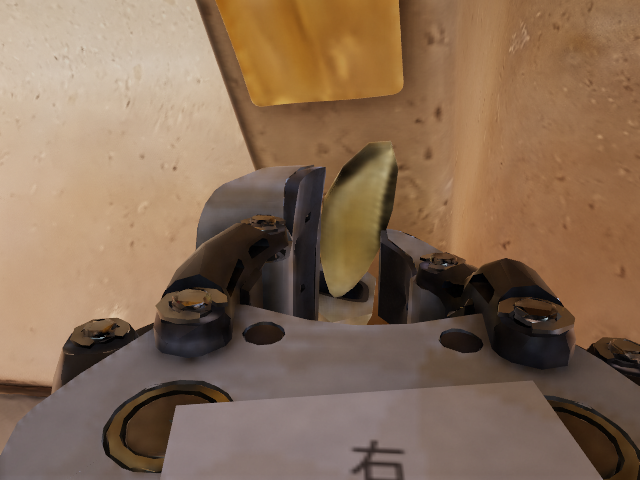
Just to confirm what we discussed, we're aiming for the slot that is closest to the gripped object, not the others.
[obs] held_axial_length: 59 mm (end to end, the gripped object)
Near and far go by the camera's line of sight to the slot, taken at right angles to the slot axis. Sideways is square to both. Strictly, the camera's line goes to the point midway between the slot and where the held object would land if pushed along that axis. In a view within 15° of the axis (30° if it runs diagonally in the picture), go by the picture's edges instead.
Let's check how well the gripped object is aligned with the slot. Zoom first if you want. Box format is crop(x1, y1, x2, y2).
crop(260, 170, 460, 370)
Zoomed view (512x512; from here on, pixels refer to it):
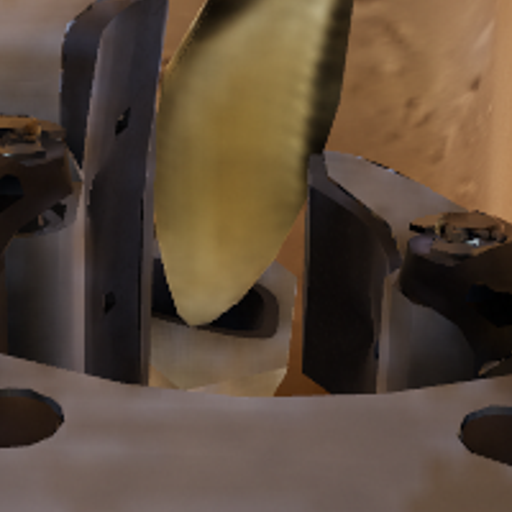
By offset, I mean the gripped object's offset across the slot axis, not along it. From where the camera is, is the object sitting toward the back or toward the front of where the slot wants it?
front
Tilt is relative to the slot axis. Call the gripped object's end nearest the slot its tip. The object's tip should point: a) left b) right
a
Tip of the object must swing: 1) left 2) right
1
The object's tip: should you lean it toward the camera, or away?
away
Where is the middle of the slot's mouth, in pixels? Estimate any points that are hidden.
[199, 296]
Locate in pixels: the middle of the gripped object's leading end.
[193, 322]
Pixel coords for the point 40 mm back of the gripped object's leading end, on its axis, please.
[263, 79]
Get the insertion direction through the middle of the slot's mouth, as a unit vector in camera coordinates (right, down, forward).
[-0.20, 0.62, 0.76]
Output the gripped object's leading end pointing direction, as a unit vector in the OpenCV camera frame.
[-0.16, 0.71, 0.69]
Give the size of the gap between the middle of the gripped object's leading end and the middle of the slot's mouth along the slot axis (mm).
1.6 mm
